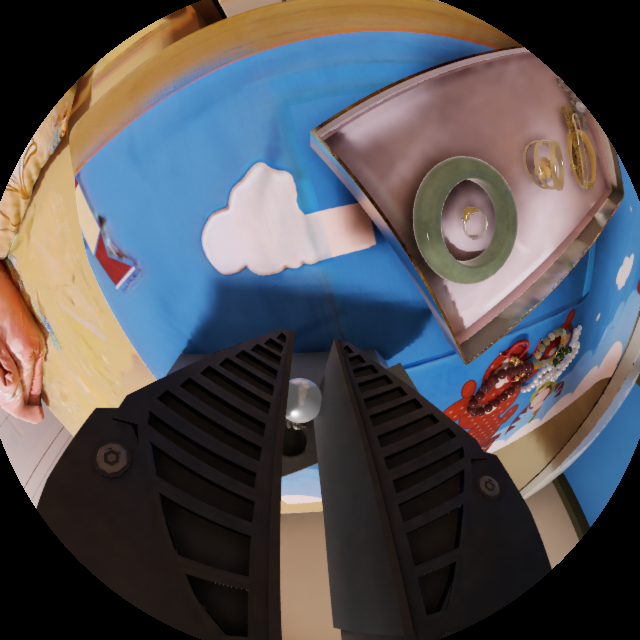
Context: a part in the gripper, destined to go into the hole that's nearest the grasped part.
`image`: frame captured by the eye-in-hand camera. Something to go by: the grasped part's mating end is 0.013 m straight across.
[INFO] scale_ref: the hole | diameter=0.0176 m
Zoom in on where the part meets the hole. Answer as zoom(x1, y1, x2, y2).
zoom(220, 350, 340, 470)
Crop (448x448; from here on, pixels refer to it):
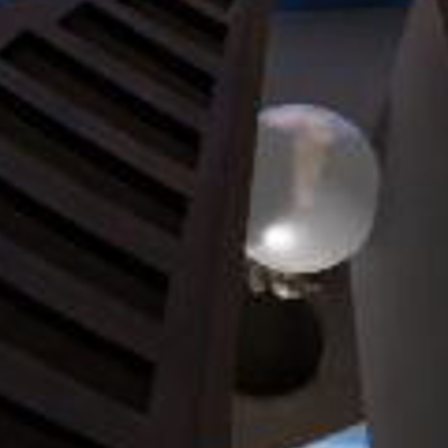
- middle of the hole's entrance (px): [261, 325]
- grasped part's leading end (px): [276, 287]
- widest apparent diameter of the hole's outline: 150 px
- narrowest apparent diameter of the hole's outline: 141 px
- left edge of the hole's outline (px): [185, 319]
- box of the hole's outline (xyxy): [186, 255, 335, 397]
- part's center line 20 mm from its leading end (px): [307, 148]
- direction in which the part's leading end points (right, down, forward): [-0.19, 0.84, 0.50]
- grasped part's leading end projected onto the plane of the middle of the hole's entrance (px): [264, 328]
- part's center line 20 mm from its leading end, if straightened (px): [293, 228]
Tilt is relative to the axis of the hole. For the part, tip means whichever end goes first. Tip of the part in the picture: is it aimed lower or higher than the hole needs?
lower
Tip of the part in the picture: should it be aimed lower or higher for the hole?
higher
